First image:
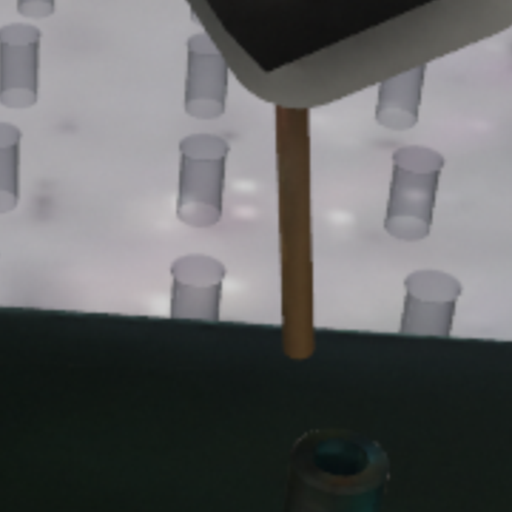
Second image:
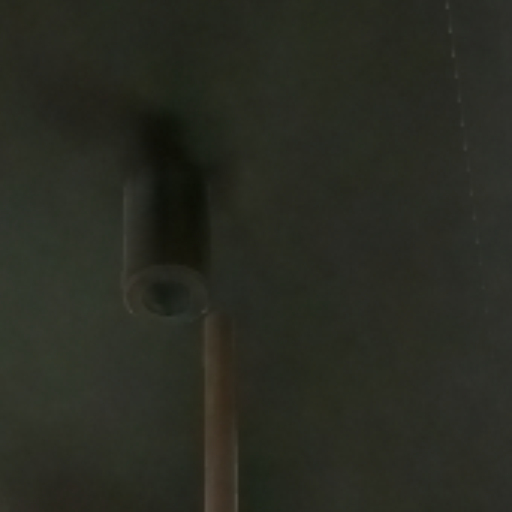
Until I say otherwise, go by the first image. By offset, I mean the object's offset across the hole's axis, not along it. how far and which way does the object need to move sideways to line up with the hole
4 mm right
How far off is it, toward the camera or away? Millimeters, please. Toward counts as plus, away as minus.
-4 mm
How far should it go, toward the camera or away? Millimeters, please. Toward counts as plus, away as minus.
+4 mm
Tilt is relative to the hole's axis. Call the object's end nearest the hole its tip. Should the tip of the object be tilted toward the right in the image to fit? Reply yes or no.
no
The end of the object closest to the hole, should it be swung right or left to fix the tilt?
It should be swung left.
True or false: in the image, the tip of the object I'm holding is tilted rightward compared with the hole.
True
